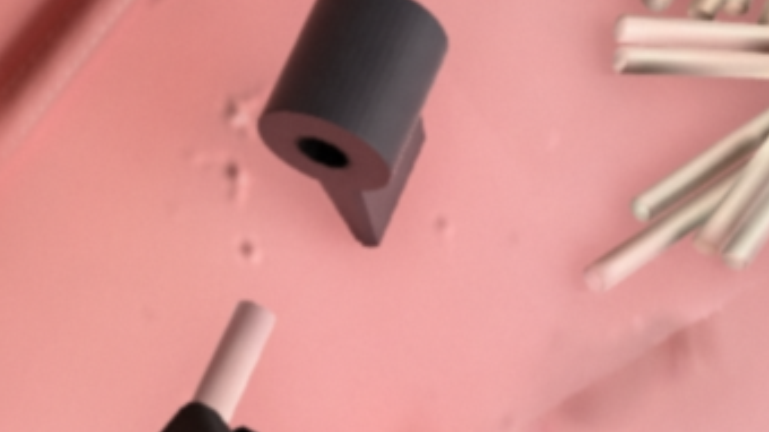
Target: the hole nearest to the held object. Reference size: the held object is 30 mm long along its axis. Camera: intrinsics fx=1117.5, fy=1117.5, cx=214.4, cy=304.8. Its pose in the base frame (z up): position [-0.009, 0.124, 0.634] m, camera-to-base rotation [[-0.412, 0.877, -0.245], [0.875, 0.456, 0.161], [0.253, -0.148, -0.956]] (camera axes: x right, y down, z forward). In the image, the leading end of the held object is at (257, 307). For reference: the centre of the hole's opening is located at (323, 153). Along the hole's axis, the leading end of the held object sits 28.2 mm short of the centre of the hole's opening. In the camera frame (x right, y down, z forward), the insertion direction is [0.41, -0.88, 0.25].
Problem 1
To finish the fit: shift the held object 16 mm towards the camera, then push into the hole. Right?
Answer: No. That move goes the wrong way. Swing the held object's rear end 4° towards the camera, pivoting on its leading end. Move the held object 16 mm away from the camera. Then guide it straight in.
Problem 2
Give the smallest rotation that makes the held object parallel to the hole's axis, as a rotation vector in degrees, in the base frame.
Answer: [0, -4, 0]
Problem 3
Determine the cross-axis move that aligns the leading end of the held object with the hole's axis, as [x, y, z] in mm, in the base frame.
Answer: [0.0, 2.4, -15.4]
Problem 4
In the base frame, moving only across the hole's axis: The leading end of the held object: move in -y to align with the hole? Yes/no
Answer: no
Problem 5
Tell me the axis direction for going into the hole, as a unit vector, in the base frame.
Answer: [-1.00, 0.00, 0.00]
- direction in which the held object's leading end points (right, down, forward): [0.42, -0.89, 0.18]
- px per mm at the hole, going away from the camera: 2.9
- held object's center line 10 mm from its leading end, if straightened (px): (223, 383)
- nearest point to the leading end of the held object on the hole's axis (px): (240, 333)
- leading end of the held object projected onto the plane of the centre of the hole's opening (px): (348, 109)
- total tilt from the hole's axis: 4°
